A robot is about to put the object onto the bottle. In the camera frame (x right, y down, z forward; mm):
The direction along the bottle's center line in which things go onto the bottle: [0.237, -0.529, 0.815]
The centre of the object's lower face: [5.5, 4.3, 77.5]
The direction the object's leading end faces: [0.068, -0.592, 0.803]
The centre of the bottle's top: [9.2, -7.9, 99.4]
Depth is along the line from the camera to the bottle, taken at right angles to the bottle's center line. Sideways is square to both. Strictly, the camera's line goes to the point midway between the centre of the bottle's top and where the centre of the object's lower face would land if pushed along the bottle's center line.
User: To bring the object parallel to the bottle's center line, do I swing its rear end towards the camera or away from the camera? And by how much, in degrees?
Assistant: Towards, 1 degree
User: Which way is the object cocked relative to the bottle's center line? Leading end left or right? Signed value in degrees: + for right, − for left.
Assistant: -10
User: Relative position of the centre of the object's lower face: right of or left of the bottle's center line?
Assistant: Right
